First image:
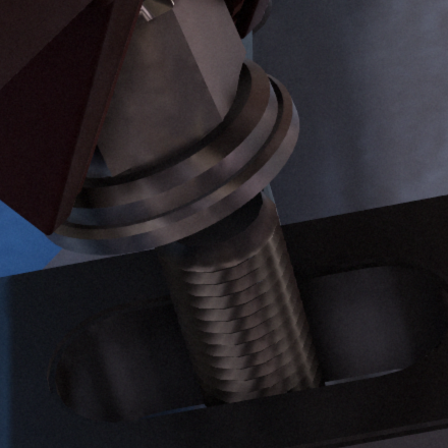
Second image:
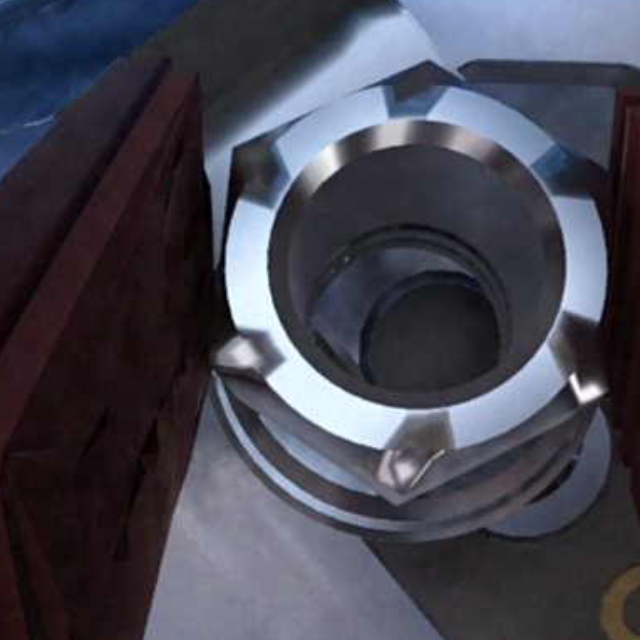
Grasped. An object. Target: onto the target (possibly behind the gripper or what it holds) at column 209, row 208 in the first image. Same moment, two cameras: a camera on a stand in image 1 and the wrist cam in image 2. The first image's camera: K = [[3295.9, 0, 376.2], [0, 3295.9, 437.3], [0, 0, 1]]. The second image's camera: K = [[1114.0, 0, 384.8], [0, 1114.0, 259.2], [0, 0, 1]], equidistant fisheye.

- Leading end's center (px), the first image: (167, 166)
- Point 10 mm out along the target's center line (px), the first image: (190, 144)
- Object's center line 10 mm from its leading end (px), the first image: (134, 95)
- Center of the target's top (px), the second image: (441, 353)
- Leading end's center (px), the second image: (405, 340)
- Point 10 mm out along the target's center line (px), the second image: (445, 357)
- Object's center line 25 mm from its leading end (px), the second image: (417, 259)
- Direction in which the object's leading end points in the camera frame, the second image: [-0.01, 0.26, 0.97]
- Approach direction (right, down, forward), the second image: [0.02, 0.05, 1.00]
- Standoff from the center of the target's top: 8.8 mm
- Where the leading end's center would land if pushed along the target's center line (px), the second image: (405, 337)
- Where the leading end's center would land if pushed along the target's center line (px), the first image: (184, 222)

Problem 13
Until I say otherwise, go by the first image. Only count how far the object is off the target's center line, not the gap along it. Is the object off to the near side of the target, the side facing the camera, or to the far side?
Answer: near

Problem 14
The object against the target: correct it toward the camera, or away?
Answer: away

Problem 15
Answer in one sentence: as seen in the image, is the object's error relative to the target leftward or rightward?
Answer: Its error is leftward.

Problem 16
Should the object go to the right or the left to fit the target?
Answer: It should go to the right.

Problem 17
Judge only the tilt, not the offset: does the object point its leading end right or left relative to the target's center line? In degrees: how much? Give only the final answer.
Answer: Right, 7°

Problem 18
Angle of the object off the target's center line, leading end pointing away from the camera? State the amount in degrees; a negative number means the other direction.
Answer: -10

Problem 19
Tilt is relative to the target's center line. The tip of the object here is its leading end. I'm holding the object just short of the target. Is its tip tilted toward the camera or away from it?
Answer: Toward the camera.

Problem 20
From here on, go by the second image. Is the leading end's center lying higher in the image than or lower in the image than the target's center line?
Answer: Higher
